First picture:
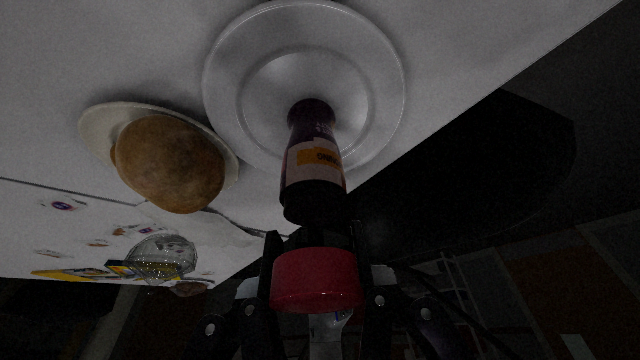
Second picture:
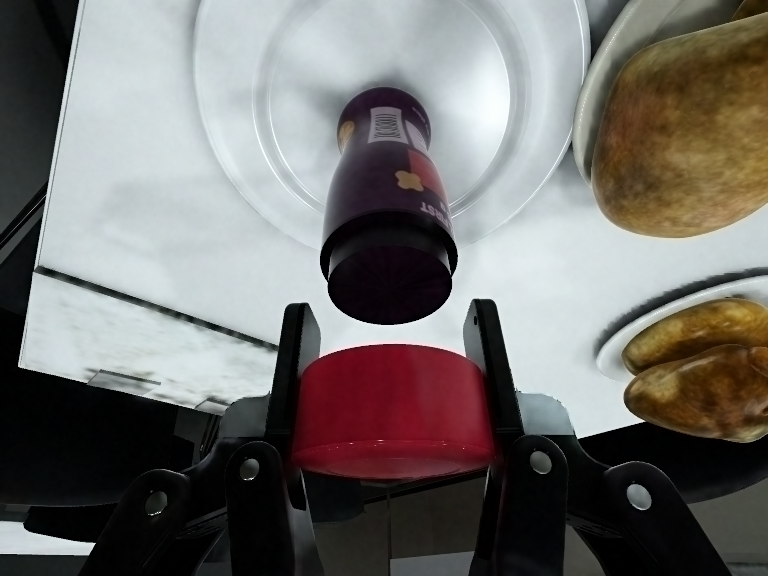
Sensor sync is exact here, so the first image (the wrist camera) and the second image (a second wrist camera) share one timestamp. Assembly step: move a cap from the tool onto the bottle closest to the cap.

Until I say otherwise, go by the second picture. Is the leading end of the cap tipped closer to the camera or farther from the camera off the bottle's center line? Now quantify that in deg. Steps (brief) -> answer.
If it were straight, the cap would be seen about 65° from end-on
It's seen about 70° from end-on
Its tail end leans 70 - 65 = 5° farther from the camera, so its leading end points closer to the camera
=> 5 deg closer
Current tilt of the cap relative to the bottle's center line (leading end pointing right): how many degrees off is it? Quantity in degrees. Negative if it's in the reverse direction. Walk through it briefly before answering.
Leading end at (391, 381)
20 mm back along its center line: (392, 459)
If it were straight, that would be at (394, 457)
The difference has a component of 1.5 px left
At about 4.03 px/mm, that's 1.5 / 4.03 = 0.4 mm
Its tail end leans asin(0.4 / 20) = 1° that way, so its leading end points right
=> +1
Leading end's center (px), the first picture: (315, 264)
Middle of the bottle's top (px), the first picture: (313, 214)
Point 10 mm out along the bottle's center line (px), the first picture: (314, 227)
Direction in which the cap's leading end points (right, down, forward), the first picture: [-0.05, -0.74, 0.67]
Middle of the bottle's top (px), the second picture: (389, 290)
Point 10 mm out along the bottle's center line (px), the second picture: (390, 314)
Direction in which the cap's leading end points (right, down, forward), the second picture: [0.00, -0.83, 0.56]
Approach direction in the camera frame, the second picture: [-0.02, -0.77, 0.64]
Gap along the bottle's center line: 33.0 mm
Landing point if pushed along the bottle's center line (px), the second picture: (388, 291)
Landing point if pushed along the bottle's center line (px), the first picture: (314, 214)
